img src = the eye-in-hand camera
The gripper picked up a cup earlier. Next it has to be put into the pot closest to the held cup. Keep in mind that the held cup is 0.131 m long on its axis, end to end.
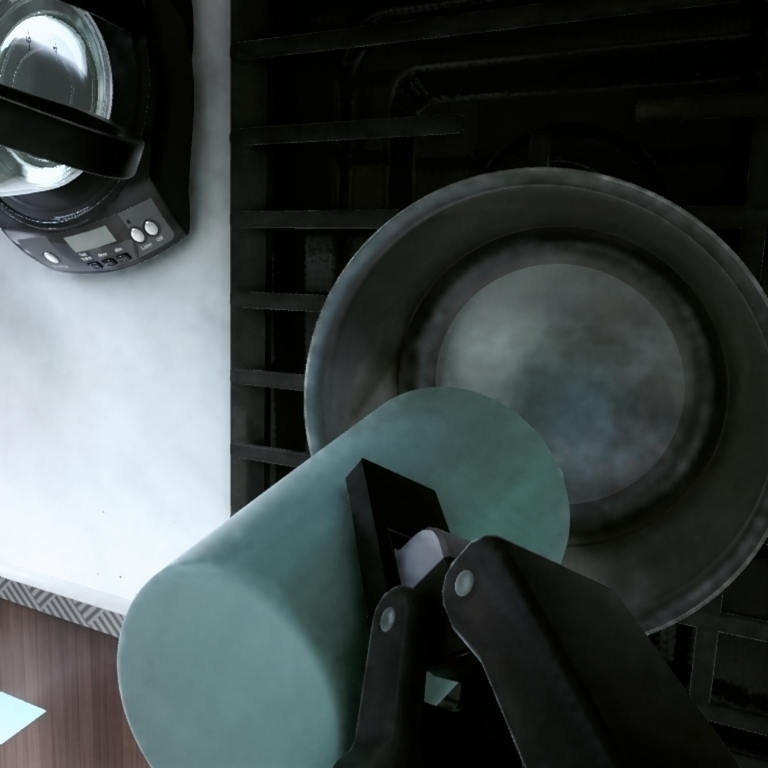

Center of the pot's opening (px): (515, 417)
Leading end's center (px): (447, 505)
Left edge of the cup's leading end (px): (340, 489)
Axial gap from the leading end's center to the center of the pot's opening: 32.1 mm
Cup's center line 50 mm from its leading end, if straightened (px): (398, 556)
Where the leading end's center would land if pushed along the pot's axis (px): (469, 481)

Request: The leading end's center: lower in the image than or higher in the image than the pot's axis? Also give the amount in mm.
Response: Lower, 28.7 mm

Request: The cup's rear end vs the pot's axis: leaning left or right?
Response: Left

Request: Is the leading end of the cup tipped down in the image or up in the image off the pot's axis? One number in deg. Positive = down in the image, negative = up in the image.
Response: 1

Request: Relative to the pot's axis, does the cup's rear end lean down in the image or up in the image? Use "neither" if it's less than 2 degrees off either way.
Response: neither
